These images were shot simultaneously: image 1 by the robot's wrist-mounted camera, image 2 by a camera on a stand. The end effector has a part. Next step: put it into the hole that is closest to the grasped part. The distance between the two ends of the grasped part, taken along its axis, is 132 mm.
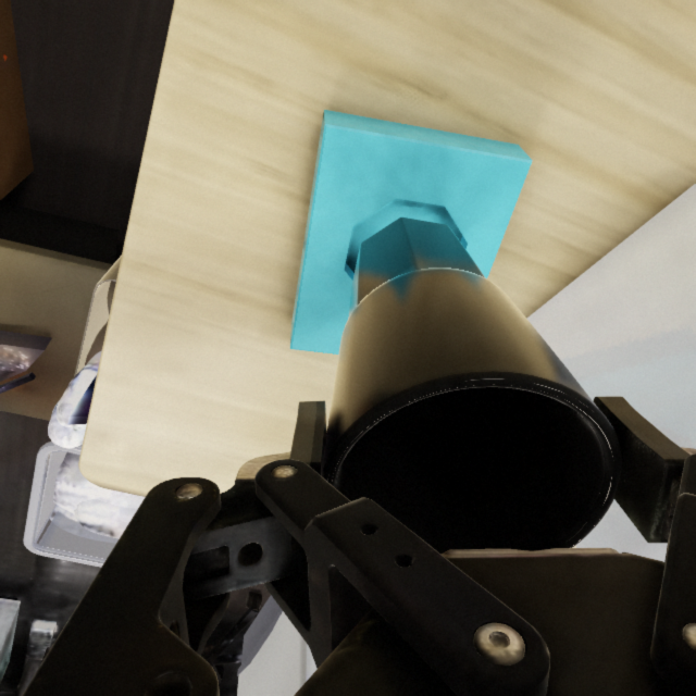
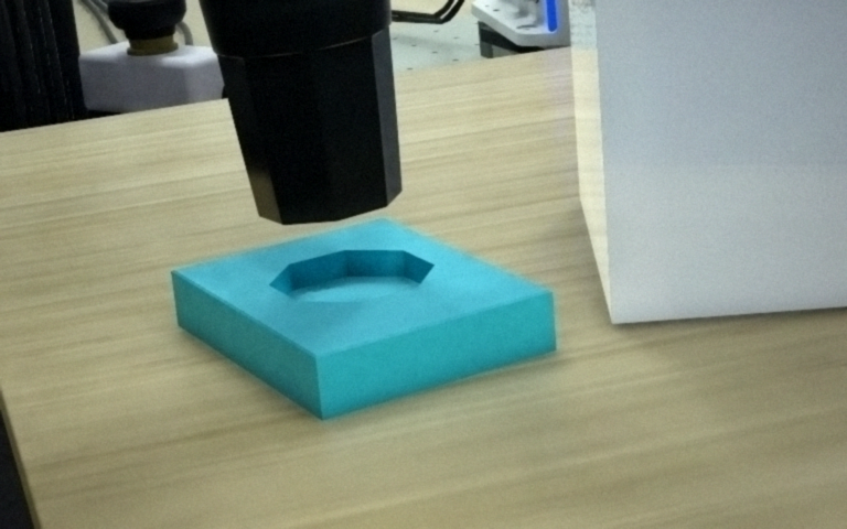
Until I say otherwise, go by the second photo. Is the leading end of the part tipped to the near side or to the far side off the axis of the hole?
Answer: near side
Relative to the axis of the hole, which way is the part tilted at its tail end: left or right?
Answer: left
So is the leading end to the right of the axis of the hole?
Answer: no
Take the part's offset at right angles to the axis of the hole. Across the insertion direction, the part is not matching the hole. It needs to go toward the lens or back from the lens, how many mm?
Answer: Toward the lens, 4.2 mm.
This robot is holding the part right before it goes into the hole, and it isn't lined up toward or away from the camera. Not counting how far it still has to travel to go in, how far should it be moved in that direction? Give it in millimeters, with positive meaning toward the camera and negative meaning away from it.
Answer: +4.2 mm
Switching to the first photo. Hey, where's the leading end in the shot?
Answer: x=410, y=272
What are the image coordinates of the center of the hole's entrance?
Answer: x=405, y=256
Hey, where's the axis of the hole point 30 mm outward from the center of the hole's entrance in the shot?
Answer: x=413, y=288
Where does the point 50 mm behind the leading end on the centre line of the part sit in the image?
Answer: x=425, y=330
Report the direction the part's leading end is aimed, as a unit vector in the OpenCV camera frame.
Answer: [-0.02, -0.55, 0.83]
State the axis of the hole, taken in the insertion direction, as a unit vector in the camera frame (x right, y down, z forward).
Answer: [-0.05, -0.61, 0.79]
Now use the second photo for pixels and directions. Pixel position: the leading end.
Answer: x=330, y=204
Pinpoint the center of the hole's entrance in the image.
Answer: x=352, y=274
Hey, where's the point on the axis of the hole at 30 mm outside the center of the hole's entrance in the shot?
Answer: x=344, y=197
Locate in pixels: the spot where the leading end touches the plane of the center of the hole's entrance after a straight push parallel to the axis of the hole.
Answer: x=337, y=272
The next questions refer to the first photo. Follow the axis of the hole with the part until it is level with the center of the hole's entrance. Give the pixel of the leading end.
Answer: x=402, y=245
